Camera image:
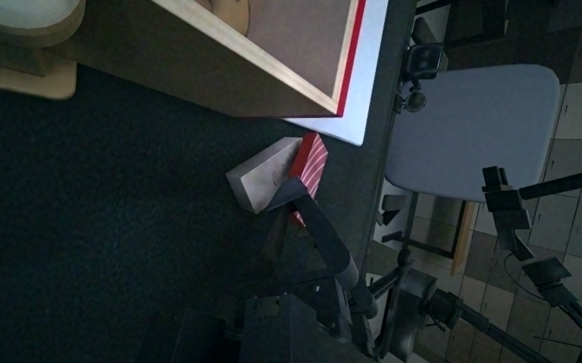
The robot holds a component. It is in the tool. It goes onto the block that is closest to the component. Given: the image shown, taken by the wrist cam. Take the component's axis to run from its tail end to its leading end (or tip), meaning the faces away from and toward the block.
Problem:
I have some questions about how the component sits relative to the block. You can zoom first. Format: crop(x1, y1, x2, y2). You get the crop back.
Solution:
crop(200, 100, 360, 260)
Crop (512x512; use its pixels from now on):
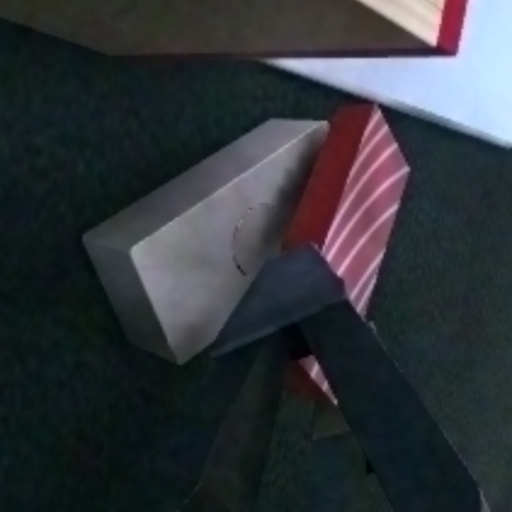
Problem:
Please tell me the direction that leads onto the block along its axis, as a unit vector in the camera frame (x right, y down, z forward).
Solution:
[-0.70, -0.16, 0.69]
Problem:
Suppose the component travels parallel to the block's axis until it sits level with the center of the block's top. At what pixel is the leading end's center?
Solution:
(270, 233)
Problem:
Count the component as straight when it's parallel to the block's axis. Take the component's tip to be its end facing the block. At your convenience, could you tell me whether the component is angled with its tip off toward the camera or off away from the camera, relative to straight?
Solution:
Toward
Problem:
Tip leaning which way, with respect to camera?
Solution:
Toward the camera.
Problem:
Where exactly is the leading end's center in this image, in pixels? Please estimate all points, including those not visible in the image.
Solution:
(319, 242)
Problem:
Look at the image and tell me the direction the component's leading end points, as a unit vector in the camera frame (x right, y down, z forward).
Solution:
[-0.84, 0.05, 0.54]
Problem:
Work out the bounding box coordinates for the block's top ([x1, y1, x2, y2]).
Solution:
[126, 118, 357, 373]
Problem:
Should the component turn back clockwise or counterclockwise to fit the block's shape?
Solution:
clockwise
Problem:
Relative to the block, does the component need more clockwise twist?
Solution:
Yes.
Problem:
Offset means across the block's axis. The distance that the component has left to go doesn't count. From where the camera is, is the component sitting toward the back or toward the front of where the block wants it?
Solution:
back
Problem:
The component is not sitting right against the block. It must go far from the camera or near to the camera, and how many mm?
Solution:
Near to the camera, by 3.1 mm.
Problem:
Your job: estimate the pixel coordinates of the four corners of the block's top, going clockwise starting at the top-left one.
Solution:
(126, 243), (329, 118), (357, 234), (182, 373)
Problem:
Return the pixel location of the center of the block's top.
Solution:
(260, 238)
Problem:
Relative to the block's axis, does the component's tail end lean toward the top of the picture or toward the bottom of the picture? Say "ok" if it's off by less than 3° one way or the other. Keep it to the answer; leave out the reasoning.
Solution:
Up
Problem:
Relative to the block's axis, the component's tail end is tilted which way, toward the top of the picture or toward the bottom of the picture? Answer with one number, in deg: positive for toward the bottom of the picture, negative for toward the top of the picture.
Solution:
-13
